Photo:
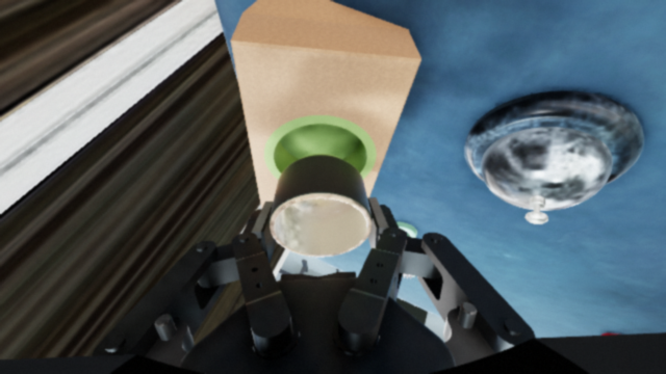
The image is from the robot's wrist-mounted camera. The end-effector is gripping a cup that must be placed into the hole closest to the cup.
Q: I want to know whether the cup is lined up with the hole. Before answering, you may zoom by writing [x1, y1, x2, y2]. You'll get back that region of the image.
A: [250, 70, 420, 240]
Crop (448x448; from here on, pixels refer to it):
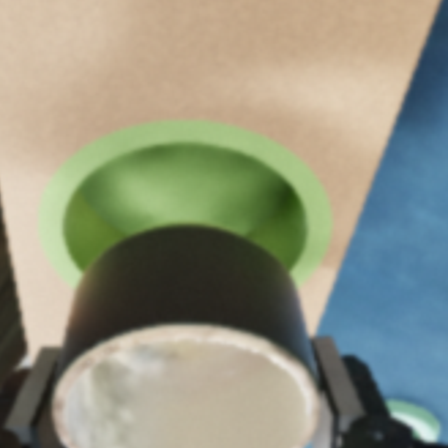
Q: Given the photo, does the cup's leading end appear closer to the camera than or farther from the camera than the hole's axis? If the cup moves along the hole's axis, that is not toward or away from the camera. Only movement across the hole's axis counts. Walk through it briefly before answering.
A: Leading end at (187, 292), hole at (186, 238)
Gap along the axis ≈ 6.9 mm
Pushed straight in, it lands at (187, 272)
Its miss has a component of 33.3 px farther from the camera
Scale that way ≈ 2.57 px/mm
Offset = 33.3 / 2.57 = 13.0 mm
So: Farther
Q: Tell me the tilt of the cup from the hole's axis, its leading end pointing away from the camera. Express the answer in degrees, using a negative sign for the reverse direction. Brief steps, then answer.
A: If it were straight, the cup would be seen about 51° from end-on
It's seen about 43° from end-on
Its back end leans 51 - 43 = 8° closer to the camera, so its leading end points farther from the camera
So: 8
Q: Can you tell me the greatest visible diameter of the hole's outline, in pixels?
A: 244 px
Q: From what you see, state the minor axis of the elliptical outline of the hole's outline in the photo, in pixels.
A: 169 px
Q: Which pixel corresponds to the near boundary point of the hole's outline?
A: (185, 142)
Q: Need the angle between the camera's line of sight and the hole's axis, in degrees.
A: 47°
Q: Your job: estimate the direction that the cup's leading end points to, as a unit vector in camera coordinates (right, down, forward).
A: [-0.03, -0.70, 0.71]
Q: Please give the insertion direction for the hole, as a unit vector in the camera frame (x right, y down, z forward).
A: [-0.03, -0.80, 0.61]
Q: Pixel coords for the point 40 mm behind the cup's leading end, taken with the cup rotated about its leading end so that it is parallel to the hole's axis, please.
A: (187, 430)
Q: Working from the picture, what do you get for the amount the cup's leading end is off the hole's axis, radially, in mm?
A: 13.0 mm
